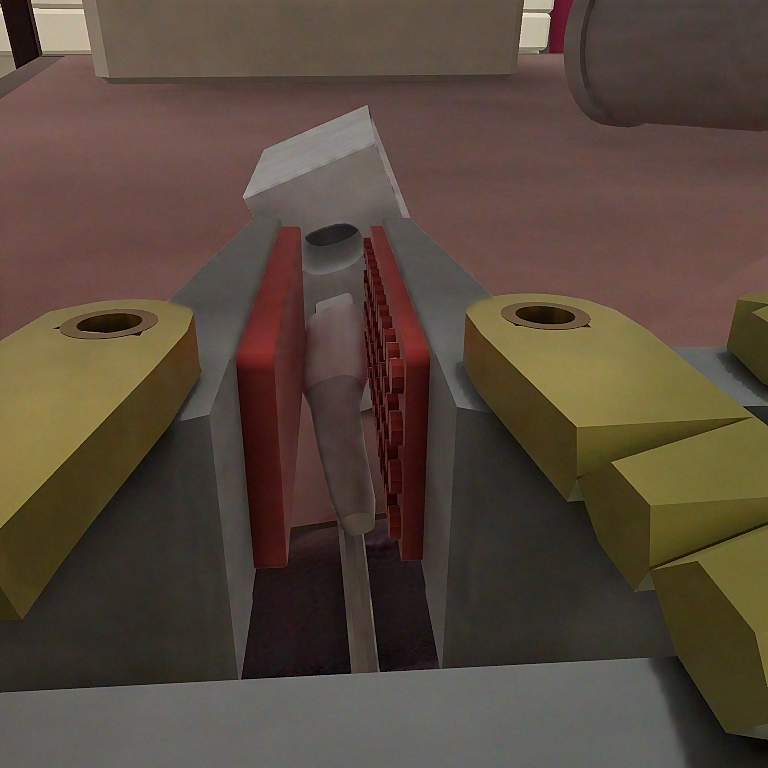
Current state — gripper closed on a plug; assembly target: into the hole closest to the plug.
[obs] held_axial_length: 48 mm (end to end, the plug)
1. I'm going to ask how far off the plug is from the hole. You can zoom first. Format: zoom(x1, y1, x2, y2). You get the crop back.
zoom(140, 190, 420, 470)
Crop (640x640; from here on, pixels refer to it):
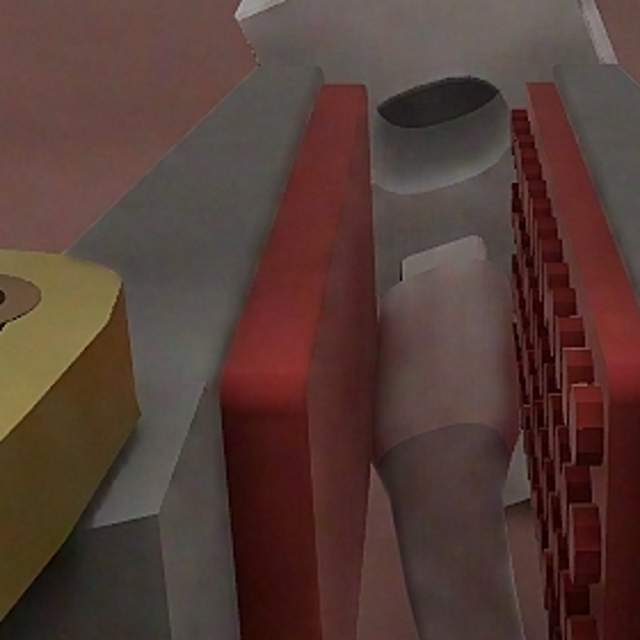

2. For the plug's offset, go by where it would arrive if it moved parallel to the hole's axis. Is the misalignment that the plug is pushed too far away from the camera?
Yes

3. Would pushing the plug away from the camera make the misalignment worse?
Yes

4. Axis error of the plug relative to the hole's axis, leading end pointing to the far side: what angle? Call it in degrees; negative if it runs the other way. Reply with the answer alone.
-5

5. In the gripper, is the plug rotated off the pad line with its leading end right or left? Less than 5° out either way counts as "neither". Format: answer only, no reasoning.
neither

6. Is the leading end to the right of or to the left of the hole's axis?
Right

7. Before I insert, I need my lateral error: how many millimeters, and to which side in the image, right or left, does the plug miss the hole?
1 mm, right
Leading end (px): [442, 252]
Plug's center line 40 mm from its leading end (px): [462, 594]
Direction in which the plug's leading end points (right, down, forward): [-0.09, -0.59, 0.80]
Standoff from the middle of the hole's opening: 11 mm
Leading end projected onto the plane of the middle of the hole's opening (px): [444, 199]
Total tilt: 5°
